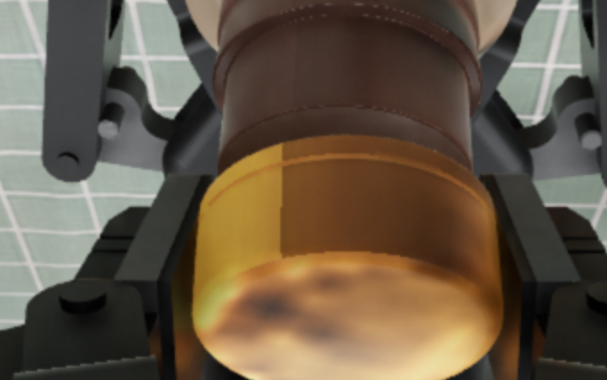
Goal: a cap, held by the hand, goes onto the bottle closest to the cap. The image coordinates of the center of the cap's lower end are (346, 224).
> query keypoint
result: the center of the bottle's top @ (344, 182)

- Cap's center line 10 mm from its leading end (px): (346, 289)
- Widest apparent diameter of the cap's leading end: 296 px
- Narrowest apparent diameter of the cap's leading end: 163 px
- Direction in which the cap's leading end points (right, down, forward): [0.02, -0.77, 0.63]
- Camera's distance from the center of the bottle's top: 14.3 cm

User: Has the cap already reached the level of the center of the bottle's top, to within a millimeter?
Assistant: No
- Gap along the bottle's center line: 4.7 mm
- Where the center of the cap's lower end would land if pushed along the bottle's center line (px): (346, 194)

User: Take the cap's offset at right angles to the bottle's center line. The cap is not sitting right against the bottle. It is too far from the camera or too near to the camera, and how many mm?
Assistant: Too far from the camera, by 3.2 mm.

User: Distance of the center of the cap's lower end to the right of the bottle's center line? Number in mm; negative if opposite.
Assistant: 0.4

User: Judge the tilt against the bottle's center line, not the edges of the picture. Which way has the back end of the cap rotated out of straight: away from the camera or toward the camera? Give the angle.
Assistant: Toward the camera, 3°

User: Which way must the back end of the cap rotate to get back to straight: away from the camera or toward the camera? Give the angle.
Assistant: Away from the camera, 3°

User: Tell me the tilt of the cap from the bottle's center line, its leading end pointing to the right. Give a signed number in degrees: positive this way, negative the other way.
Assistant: -1

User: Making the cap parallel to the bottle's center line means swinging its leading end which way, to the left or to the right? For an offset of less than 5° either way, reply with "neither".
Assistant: neither
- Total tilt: 3°
